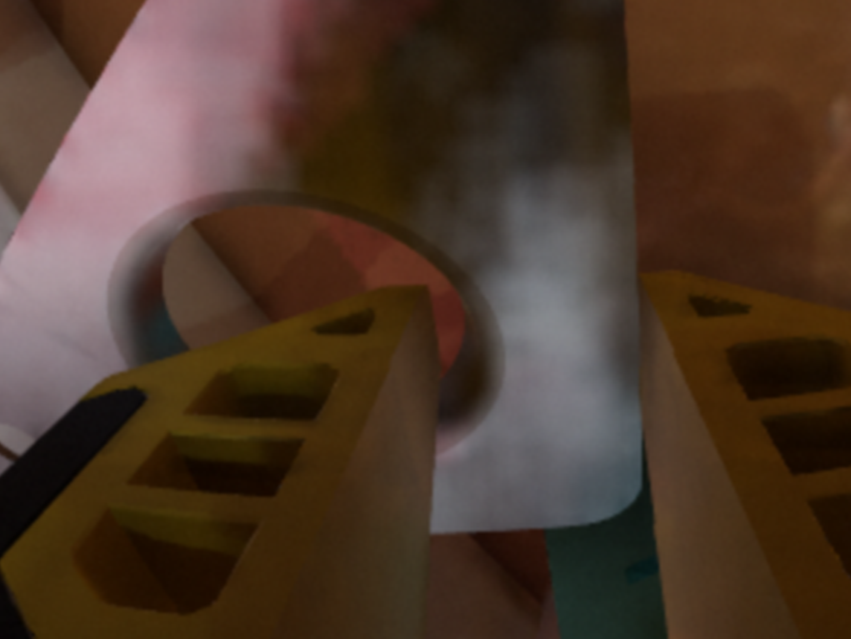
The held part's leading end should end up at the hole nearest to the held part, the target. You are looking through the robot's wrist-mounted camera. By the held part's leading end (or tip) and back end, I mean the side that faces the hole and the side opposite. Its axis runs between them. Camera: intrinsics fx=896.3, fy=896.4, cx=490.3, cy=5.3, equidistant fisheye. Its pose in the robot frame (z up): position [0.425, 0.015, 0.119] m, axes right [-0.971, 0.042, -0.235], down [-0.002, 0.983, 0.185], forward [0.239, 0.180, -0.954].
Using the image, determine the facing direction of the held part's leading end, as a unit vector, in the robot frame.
[-0.71, 0.64, -0.31]
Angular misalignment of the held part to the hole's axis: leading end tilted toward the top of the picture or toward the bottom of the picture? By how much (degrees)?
Down, 1°
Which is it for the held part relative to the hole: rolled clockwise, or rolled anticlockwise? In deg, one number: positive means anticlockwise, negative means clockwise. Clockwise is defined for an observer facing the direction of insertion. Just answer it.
1
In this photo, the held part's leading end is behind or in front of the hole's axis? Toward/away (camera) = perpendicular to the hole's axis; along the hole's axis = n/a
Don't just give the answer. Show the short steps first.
Leading end at (621, 506), hole at (707, 538)
Gap along the axis ≈ 16.6 mm
Pushed straight in, it lands at (691, 532)
Its miss has a component of 17.2 px away from the viewer
Scale that way ≈ 5.65 px/mm
Offset = 17.2 / 5.65 = 3.0 mm
=> Behind
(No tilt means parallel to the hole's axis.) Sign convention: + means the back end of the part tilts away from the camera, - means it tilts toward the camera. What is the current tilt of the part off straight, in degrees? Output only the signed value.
+12
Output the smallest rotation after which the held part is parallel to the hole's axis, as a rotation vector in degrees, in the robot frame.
[-5, -8, -7]
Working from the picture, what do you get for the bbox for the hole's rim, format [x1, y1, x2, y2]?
[623, 482, 799, 586]
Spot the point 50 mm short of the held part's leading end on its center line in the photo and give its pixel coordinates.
(281, 338)
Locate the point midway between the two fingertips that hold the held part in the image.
(533, 317)
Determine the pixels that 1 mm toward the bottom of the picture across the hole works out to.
7.0
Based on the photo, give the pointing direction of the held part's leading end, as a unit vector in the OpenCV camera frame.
[0.79, 0.57, 0.24]
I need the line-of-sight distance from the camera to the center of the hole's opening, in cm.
13.3 cm
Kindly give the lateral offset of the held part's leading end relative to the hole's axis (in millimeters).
3.0 mm
